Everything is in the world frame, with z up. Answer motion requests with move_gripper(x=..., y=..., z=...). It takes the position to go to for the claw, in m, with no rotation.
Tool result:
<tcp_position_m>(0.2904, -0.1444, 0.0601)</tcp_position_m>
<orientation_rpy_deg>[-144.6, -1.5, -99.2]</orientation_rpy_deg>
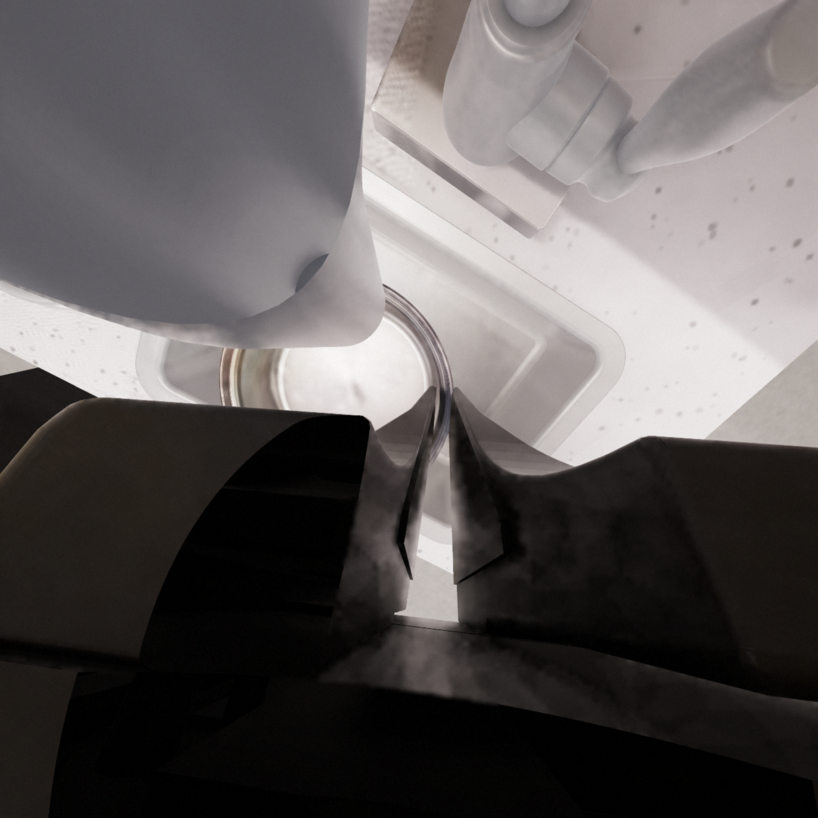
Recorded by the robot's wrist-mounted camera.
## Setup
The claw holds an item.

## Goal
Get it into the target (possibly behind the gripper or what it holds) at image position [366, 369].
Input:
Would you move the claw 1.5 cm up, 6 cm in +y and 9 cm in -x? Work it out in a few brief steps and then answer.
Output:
Now at (0.2904, -0.1444, 0.0601)
Move by (-0.0900, 0.0600, 0.0150)
x: 0.2904 - 0.0900 = 0.2004
y: -0.1444 + 0.0600 = -0.0844
z: 0.0601 + 0.0150 = 0.0751
=> move_gripper(x=0.2004, y=-0.0844, z=0.0751)
